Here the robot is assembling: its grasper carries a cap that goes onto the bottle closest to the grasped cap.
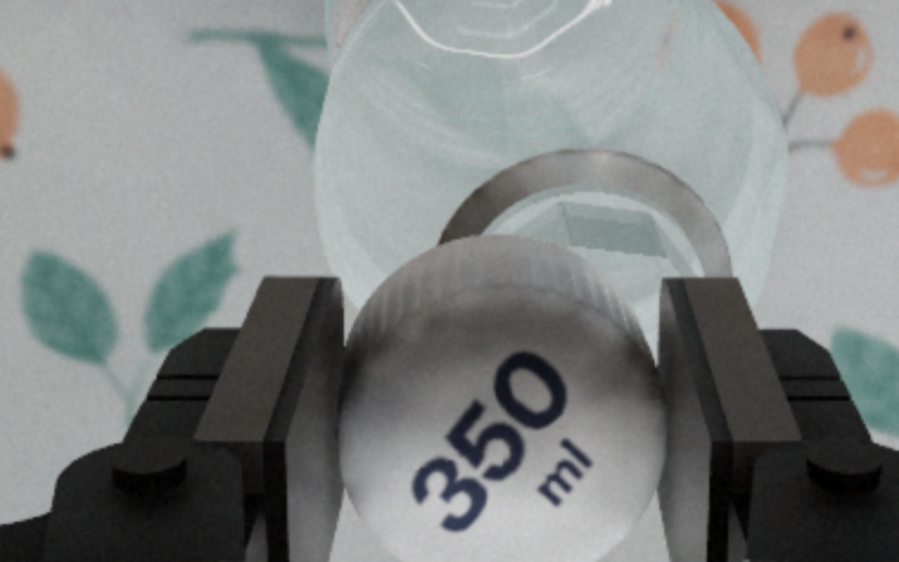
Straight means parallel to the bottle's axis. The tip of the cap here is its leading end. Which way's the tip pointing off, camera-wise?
Away from the camera.

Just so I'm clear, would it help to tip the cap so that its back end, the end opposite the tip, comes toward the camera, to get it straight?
No

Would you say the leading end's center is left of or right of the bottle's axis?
Left

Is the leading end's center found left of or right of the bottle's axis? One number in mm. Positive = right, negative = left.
-9.9
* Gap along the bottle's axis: 1.8 mm
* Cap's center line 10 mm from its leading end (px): (501, 424)
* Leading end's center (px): (495, 380)
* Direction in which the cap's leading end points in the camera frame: [-0.09, -0.25, 0.96]
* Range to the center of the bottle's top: 16.8 cm
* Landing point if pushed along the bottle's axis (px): (494, 371)
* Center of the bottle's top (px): (596, 358)
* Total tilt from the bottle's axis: 5°
